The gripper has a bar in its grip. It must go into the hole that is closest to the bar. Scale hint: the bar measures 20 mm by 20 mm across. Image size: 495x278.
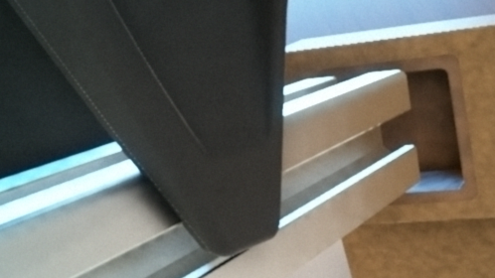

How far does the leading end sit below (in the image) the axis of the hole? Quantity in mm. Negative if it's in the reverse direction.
-3.9
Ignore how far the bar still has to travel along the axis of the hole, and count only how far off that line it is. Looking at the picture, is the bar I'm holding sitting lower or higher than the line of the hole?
higher
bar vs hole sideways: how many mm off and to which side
2.6 mm, left
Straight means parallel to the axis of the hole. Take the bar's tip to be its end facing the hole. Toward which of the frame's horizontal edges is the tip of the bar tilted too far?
Toward the bottom edge
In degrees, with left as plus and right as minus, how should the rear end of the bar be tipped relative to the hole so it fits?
-6°
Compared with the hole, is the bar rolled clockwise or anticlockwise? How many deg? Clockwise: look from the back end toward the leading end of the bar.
0 degrees
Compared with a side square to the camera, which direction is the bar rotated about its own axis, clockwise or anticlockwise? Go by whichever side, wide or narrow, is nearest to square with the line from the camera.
Clockwise
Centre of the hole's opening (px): (396, 134)
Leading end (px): (360, 131)
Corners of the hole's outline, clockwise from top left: (329, 80), (447, 67), (464, 188), (349, 196)
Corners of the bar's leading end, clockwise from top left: (302, 80), (405, 69), (421, 184), (318, 188)
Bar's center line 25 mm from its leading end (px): (294, 164)
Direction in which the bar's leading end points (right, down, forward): [0.41, -0.20, 0.89]
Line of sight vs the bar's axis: 27 degrees
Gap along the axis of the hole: 13.9 mm
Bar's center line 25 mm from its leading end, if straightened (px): (309, 171)
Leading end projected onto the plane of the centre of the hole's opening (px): (383, 113)
